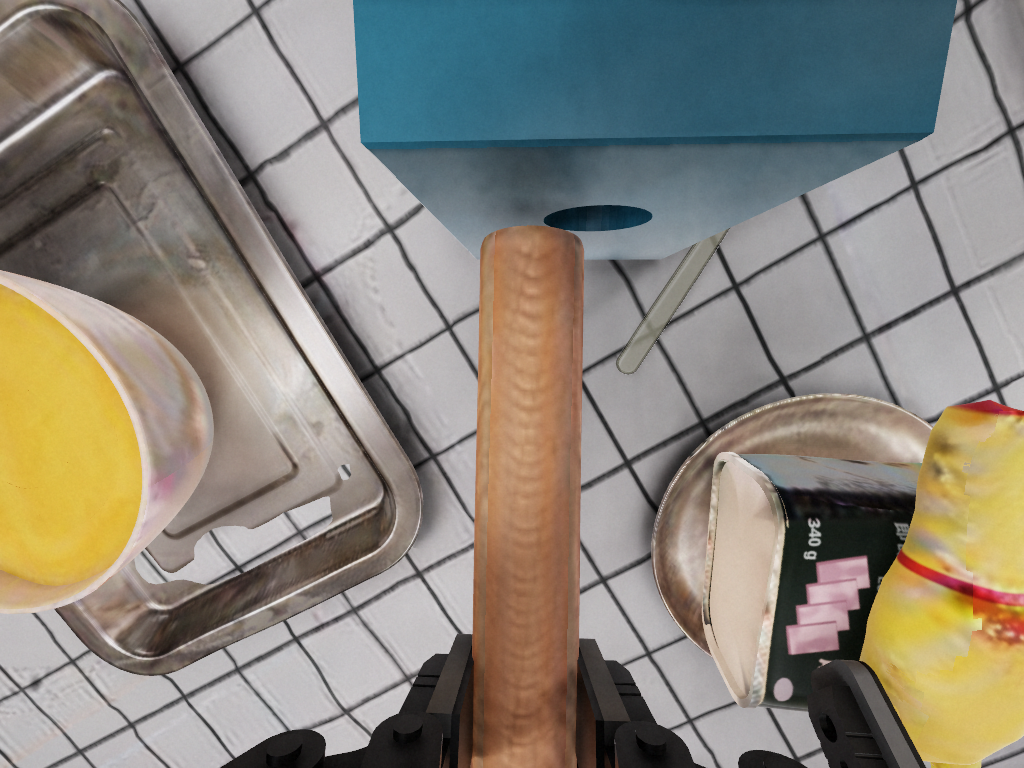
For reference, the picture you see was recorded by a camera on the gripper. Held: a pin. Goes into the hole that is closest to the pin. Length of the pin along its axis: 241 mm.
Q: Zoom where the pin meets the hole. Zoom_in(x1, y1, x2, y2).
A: zoom_in(280, 190, 770, 680)
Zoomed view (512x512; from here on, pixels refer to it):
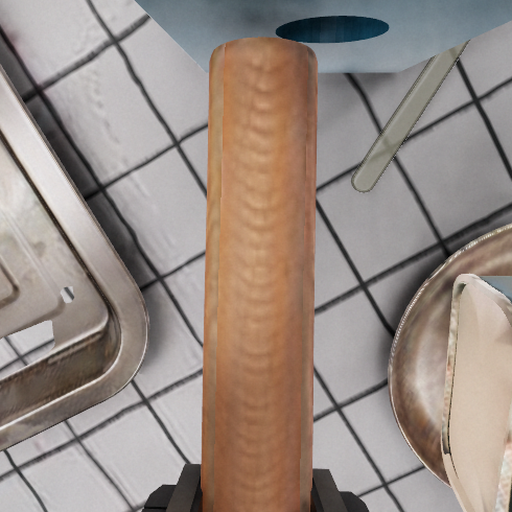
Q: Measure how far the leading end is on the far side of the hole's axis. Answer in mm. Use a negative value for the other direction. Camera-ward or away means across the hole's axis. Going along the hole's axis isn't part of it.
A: -3.4
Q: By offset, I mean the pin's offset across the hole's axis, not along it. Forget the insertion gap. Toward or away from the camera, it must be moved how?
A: Away from the camera
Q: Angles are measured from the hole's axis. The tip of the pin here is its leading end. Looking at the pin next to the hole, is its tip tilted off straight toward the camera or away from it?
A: Its tip is tilted off away from the camera.
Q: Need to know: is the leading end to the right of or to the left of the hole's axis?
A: left
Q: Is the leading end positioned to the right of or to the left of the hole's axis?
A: left
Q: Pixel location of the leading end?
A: (263, 54)
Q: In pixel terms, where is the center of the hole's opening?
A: (331, 31)
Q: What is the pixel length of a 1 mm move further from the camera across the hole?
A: 1.1
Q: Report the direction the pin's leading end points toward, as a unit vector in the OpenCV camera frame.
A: [0.02, -1.00, -0.01]
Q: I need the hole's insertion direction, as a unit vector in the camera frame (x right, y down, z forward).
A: [0.01, -0.99, -0.17]
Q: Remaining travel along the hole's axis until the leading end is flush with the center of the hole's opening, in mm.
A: 5.7 mm
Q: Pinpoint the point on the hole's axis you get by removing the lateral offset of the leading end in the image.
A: (330, 56)
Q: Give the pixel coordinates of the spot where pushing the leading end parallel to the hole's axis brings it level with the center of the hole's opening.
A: (263, 29)
